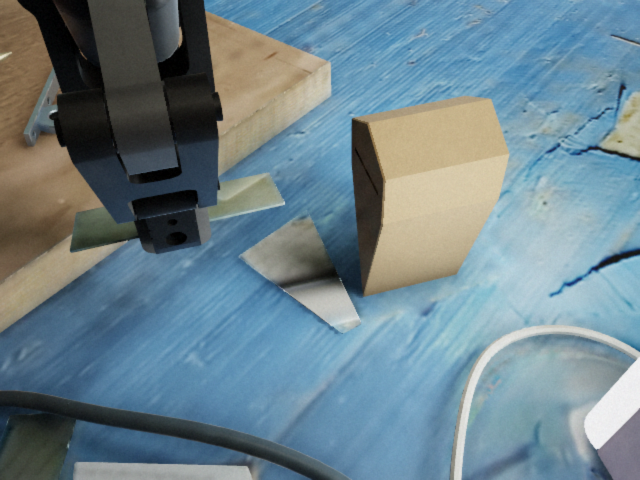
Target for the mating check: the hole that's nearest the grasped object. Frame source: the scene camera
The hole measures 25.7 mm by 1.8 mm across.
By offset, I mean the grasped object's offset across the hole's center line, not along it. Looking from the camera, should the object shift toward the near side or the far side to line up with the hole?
Near side
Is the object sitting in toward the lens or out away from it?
out
